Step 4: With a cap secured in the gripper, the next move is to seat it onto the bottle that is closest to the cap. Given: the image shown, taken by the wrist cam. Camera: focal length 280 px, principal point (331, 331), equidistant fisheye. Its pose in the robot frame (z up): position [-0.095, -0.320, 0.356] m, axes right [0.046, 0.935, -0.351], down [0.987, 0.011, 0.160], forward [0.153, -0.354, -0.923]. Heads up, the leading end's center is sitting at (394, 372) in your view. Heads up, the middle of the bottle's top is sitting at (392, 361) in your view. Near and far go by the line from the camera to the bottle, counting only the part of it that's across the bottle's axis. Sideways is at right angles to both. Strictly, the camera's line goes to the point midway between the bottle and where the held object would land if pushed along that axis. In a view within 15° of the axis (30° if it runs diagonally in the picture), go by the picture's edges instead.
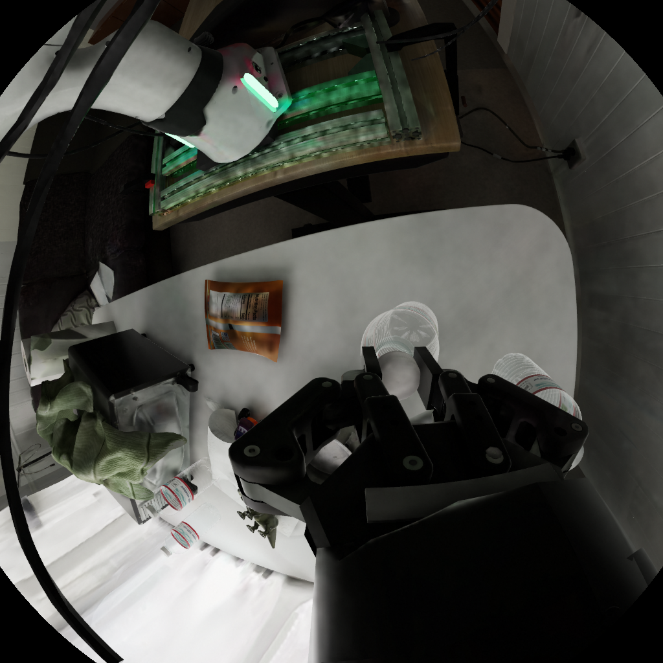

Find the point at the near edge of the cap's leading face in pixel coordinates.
(405, 352)
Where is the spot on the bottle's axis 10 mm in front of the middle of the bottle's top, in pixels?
(390, 365)
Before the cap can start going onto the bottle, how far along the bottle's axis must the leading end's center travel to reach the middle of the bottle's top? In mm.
22.1 mm
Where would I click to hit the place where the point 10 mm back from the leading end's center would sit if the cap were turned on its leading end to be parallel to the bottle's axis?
(392, 377)
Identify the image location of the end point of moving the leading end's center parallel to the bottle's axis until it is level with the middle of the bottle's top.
(399, 362)
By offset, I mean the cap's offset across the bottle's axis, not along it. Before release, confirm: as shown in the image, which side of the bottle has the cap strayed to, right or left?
Right
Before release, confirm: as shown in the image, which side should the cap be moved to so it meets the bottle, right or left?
Left
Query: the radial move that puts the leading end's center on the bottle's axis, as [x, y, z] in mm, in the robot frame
[-0.7, -4.4, 0.0]
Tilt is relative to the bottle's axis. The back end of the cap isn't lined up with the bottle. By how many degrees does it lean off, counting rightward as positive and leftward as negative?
+21°
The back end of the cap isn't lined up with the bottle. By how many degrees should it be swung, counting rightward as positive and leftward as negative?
-21°
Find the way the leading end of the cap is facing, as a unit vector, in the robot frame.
[-0.16, -0.31, -0.94]
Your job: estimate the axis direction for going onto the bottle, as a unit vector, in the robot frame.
[0.00, 0.00, -1.00]
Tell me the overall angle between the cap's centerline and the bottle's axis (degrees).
21°
